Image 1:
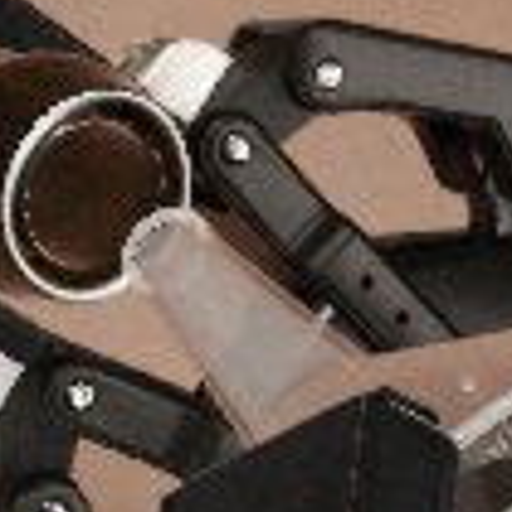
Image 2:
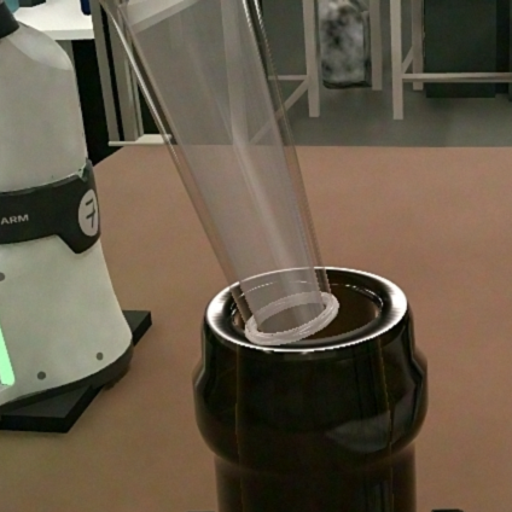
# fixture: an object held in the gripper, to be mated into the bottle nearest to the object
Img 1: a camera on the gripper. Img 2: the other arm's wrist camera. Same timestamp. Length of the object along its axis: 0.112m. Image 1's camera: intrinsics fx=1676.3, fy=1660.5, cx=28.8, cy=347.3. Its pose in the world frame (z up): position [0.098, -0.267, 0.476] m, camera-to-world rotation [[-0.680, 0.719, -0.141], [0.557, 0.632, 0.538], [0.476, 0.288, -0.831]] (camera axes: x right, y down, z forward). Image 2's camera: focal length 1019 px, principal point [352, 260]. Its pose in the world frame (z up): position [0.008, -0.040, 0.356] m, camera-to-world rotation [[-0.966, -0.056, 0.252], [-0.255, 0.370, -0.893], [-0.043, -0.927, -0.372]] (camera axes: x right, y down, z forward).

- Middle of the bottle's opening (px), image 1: [97, 197]
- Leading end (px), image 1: [164, 249]
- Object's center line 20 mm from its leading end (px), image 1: [231, 322]
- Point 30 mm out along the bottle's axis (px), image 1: [235, 254]
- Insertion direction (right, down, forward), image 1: [-0.48, -0.29, 0.83]
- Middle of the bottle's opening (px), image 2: [306, 306]
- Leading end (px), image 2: [293, 323]
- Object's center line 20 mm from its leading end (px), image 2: [242, 176]
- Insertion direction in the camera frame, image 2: [0.04, 0.93, 0.37]
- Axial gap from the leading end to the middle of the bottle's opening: 3 mm
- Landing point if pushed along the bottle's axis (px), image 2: [294, 342]
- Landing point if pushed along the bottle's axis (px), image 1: [153, 244]
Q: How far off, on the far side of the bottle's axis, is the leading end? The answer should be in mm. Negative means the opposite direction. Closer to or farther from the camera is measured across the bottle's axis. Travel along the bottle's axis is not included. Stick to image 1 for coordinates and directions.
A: +11
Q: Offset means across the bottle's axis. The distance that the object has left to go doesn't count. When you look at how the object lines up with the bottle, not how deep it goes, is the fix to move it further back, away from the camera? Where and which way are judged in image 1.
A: No
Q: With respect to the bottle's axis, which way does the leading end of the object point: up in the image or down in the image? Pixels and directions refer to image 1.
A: Up
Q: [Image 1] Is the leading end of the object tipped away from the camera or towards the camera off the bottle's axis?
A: Away
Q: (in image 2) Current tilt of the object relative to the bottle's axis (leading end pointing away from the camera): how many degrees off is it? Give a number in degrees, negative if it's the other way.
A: -1.3
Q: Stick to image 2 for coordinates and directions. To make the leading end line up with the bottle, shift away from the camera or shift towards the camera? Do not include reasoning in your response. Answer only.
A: Away
